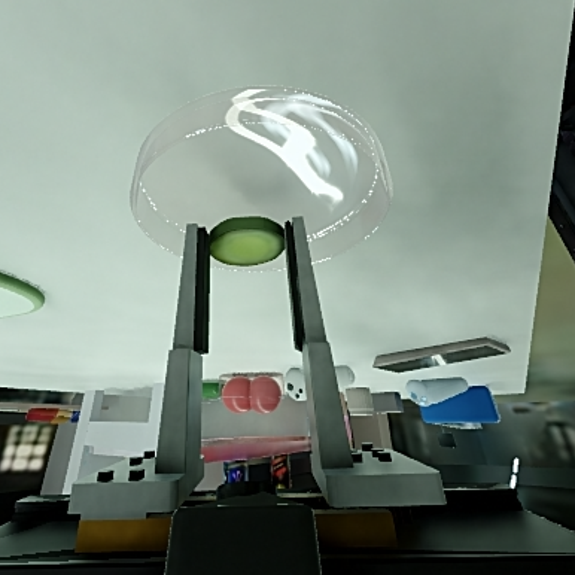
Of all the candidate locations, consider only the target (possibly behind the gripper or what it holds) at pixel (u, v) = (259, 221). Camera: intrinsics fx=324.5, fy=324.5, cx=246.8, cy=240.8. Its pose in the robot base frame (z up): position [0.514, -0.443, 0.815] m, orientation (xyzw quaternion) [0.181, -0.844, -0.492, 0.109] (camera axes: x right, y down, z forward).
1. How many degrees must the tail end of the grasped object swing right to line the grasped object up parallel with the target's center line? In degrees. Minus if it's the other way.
-2

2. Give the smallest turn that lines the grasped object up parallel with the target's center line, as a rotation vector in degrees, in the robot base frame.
[-2, 1, 0]

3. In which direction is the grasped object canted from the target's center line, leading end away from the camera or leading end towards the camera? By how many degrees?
2 deg away

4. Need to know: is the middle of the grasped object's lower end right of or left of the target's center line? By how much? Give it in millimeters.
6 mm left

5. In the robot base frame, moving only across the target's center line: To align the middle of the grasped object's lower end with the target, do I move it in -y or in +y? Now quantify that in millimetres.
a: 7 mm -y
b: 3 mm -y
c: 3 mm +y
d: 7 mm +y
b

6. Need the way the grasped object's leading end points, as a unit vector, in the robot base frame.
[0.01, 0.04, -1.00]

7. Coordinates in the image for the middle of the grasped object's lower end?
(246, 238)

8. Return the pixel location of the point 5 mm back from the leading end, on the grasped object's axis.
(247, 248)

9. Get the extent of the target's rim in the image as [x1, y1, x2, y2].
[135, 125, 388, 270]

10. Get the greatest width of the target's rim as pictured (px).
253

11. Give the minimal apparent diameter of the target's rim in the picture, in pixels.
145

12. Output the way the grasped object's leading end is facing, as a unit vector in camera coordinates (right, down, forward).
[-0.03, -0.85, 0.52]

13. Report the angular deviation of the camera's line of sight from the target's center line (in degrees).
57

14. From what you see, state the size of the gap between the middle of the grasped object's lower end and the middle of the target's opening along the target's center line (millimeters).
8

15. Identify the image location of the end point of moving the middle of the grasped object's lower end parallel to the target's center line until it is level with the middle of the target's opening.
(246, 222)

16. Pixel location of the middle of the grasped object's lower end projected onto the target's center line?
(260, 236)
